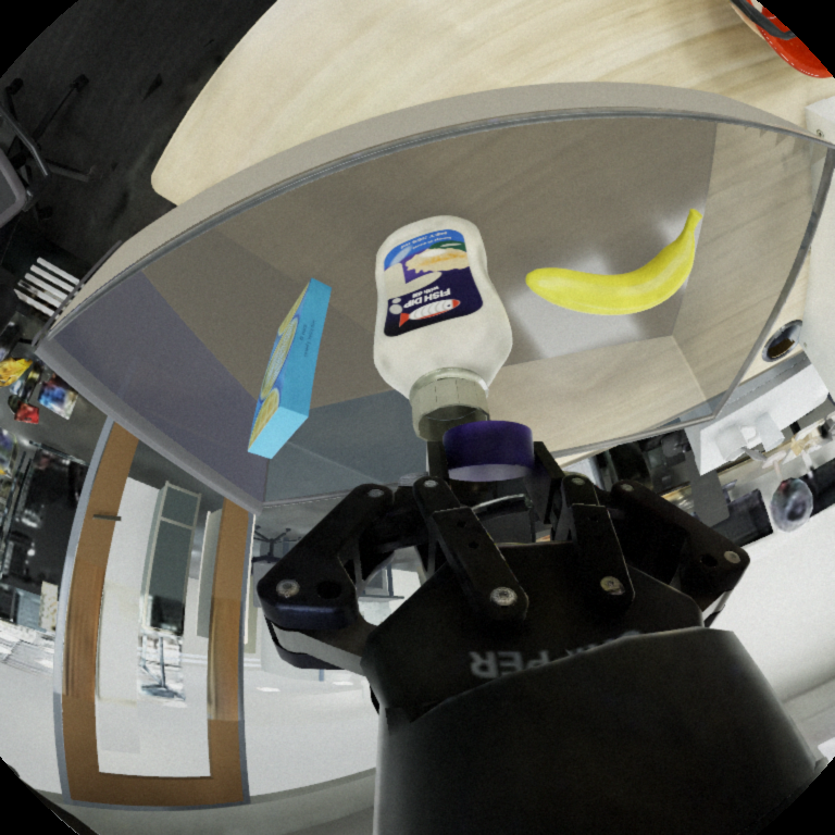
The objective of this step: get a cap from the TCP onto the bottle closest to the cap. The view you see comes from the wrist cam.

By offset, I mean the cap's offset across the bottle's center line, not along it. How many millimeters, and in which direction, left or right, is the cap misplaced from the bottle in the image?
14.9 mm, right
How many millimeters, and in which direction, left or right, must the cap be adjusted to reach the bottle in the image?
14.9 mm, left
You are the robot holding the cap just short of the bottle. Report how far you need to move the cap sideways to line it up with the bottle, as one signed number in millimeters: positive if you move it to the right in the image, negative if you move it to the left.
-14.9 mm
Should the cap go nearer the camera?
No
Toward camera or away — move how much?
2.3 mm away from the camera.
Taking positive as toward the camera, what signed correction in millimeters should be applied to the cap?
-2.3 mm
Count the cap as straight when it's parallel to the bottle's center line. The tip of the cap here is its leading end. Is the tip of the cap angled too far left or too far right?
Too far right
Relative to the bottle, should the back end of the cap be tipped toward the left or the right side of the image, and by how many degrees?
Toward the right side, 6 degrees
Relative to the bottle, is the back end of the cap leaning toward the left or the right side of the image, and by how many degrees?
Toward the left side, 6 degrees
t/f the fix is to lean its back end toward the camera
true
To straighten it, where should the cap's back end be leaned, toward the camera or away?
It should be leaned toward the camera.
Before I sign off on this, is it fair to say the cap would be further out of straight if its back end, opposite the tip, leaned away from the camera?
Yes
